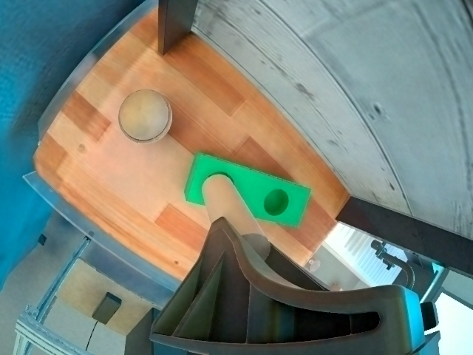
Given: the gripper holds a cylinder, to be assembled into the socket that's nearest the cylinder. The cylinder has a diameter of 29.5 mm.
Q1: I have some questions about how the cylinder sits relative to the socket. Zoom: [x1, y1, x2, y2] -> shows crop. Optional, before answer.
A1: [170, 130, 270, 230]
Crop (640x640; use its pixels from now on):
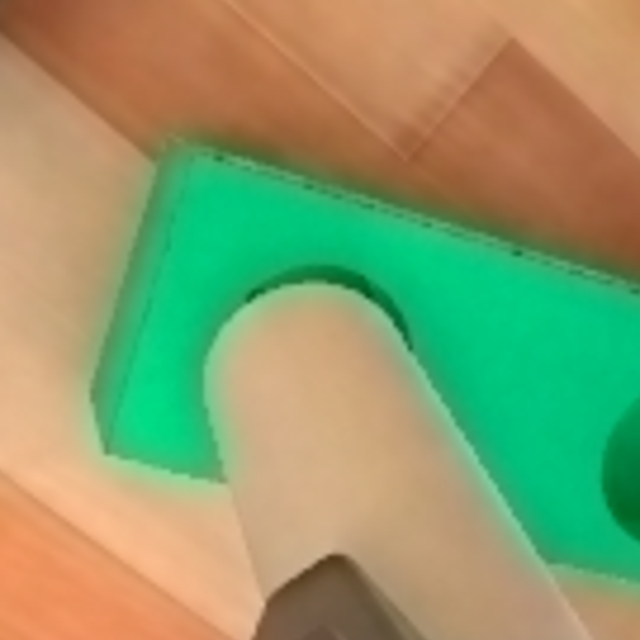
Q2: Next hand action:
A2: Swing the cylinder's tail end 12° up in the image, pivoting on its leading end. Move the cylinder 4 mm right. Then guide it straight in.
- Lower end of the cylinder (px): (306, 379)
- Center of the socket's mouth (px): (316, 363)
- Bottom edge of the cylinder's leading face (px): (304, 470)
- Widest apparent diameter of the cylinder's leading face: 205 px
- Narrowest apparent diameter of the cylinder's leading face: 182 px
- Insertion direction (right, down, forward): [-0.28, -0.17, 0.94]
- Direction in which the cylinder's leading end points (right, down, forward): [-0.26, -0.37, 0.89]
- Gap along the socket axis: 11 mm
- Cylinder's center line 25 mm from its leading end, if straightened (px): (345, 423)
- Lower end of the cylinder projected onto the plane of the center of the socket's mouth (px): (290, 362)
